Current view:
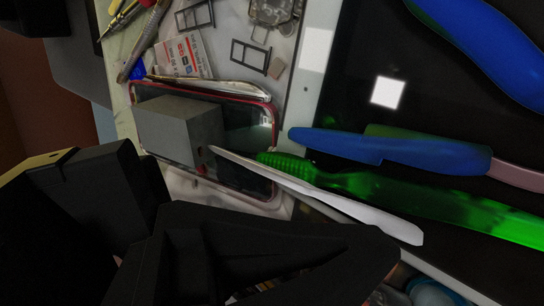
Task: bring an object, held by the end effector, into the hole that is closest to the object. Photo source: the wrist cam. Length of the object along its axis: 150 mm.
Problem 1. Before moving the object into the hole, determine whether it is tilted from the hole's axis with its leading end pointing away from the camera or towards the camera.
Away

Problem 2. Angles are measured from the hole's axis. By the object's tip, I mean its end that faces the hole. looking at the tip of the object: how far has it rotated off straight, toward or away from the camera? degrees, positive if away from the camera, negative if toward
+18°

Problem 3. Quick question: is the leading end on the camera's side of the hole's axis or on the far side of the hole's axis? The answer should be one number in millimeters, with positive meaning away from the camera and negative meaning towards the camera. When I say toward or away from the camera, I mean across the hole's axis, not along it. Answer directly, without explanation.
+3.9

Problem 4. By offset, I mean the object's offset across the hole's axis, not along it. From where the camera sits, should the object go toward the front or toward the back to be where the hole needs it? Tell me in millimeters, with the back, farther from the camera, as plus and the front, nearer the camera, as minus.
-3.9 mm

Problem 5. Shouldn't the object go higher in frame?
No

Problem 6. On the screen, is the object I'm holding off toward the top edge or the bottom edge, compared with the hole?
top
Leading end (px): [207, 146]
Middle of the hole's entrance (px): [200, 151]
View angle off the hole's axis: 45 degrees
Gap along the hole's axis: 1.0 mm
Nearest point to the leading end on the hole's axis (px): [201, 151]
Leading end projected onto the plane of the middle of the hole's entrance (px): [206, 145]
